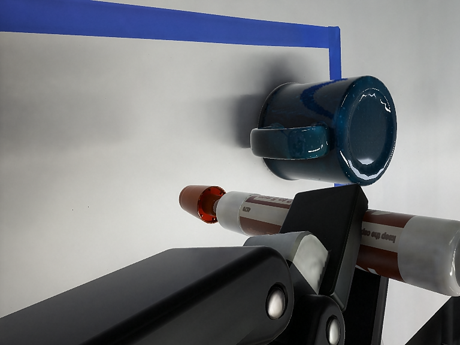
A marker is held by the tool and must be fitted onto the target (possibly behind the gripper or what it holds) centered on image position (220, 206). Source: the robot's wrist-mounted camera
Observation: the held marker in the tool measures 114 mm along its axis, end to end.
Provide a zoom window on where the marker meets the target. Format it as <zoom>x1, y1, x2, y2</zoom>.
<zoom>190, 160, 310, 280</zoom>
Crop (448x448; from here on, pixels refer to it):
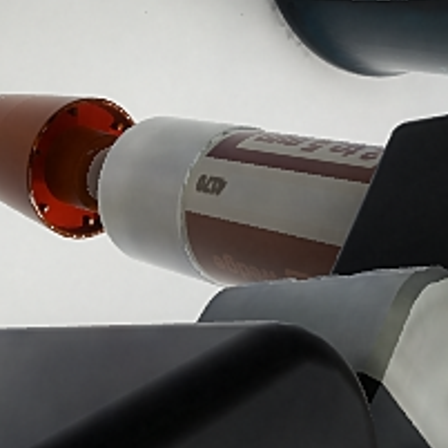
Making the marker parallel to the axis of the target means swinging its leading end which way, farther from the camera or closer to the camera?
closer
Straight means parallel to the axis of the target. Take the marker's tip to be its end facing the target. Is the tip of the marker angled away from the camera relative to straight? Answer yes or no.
yes
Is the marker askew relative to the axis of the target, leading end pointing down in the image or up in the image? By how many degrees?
down, 2.3 deg
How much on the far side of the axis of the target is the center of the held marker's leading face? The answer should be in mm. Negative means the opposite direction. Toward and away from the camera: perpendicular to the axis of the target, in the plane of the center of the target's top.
0
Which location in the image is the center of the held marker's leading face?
[158, 189]
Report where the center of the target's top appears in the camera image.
[112, 175]
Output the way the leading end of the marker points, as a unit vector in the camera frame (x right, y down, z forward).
[-0.57, -0.03, 0.82]
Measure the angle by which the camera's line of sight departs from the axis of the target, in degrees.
37.1 deg
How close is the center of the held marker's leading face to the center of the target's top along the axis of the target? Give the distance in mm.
10 mm
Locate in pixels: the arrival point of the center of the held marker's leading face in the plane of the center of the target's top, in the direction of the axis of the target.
[110, 175]
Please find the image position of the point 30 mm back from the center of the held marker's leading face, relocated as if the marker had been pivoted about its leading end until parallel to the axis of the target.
[336, 240]
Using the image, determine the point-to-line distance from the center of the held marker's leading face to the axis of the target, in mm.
0 mm
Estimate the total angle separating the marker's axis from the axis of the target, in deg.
4.3 deg
